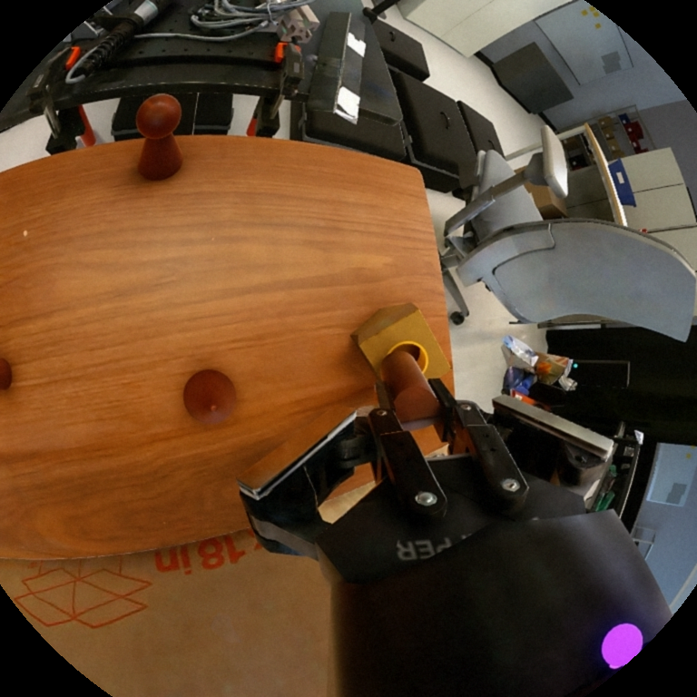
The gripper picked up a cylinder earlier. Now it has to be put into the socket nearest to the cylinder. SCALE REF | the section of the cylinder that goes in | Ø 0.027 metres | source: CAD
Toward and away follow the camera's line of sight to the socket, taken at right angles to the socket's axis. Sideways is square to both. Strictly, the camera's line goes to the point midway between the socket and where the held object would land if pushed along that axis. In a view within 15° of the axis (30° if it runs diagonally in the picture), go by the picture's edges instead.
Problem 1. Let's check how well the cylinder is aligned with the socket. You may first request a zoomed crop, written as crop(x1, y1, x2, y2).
crop(330, 330, 450, 450)
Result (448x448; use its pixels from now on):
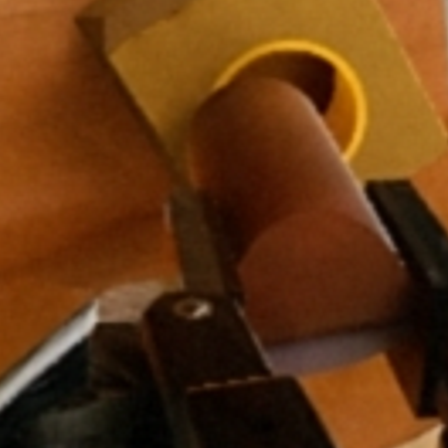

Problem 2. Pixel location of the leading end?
(255, 143)

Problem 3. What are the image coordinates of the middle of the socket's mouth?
(287, 119)

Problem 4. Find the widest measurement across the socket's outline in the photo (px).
144 px

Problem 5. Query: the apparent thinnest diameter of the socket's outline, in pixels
133 px

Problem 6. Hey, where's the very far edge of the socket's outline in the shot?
(310, 180)

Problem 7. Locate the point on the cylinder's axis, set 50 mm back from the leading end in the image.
(296, 255)

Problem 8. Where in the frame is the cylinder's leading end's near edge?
(229, 82)

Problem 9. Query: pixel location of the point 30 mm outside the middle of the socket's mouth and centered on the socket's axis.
(313, 177)

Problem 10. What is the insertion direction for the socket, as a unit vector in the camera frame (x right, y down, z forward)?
[0.03, -0.30, 0.95]

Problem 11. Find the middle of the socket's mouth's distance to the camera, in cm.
21.8 cm

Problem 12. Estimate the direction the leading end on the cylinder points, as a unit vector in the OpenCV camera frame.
[0.04, -0.28, 0.96]

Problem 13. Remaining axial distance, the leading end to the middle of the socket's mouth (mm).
6.7 mm

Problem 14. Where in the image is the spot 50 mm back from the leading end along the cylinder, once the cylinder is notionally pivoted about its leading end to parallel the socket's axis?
(296, 262)

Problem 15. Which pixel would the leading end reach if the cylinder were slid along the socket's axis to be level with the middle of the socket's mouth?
(250, 131)
